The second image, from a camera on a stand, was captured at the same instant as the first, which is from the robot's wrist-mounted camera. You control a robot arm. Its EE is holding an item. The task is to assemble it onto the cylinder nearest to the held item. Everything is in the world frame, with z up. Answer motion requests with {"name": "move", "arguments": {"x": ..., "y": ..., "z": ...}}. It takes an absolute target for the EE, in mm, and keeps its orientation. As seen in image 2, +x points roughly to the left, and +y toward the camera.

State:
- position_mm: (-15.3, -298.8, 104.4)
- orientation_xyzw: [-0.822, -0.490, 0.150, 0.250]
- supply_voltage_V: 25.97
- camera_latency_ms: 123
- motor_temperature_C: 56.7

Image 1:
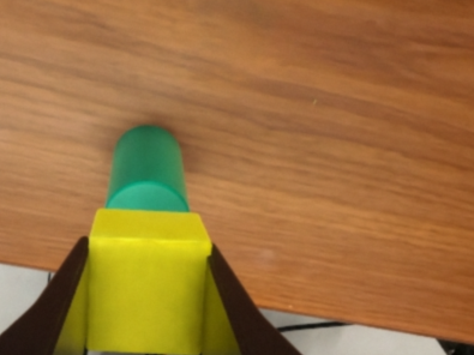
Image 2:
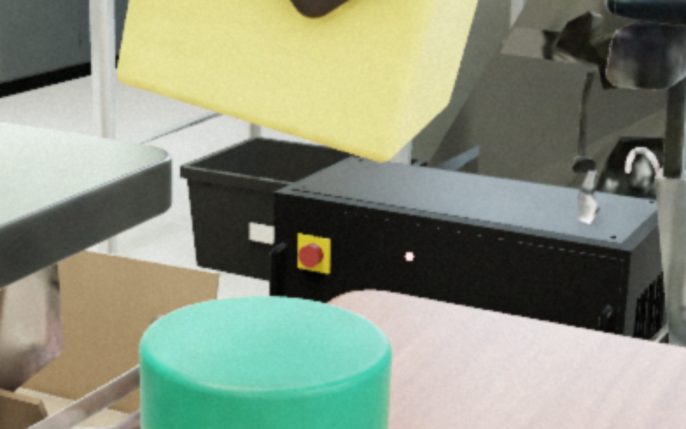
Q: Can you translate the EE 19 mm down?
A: {"name": "move", "arguments": {"x": -15.3, "y": -298.8, "z": 85.4}}
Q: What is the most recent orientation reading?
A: [-0.822, -0.490, 0.150, 0.250]
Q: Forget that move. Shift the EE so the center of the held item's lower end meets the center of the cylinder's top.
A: {"name": "move", "arguments": {"x": -13.0, "y": -299.6, "z": 75.7}}
